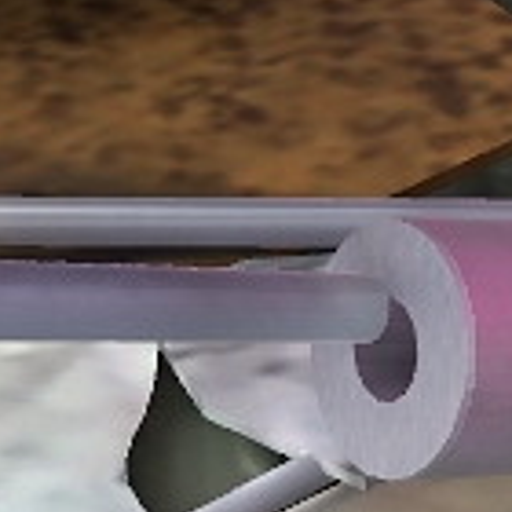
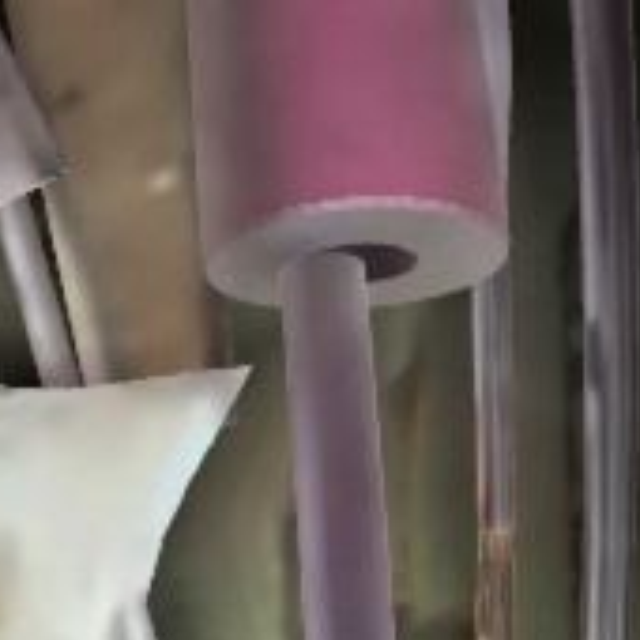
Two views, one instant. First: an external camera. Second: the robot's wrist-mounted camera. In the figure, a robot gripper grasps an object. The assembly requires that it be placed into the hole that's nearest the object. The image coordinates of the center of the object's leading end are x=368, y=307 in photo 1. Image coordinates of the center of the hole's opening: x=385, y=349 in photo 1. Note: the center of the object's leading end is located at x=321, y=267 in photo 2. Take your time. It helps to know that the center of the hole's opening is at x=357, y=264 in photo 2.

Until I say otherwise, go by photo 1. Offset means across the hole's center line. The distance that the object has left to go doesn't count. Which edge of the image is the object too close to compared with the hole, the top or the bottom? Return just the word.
top

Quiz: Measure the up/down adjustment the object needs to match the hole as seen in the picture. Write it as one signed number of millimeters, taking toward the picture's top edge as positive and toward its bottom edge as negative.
-2.8 mm

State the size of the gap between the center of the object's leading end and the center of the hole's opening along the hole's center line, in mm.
0.8 mm

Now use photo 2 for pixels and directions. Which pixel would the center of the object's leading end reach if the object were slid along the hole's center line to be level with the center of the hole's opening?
x=320, y=255

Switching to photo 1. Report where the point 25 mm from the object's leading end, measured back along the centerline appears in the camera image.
x=39, y=304

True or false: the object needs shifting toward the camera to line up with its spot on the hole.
True

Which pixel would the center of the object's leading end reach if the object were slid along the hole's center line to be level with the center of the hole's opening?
x=377, y=307

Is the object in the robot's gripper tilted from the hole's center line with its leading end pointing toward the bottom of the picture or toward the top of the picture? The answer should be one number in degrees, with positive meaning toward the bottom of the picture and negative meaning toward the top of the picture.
1

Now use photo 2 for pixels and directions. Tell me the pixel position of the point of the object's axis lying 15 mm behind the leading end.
x=343, y=516

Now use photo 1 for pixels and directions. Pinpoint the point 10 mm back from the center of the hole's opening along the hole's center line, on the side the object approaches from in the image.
x=262, y=351

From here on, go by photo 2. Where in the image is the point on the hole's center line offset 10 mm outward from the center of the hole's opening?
x=370, y=421
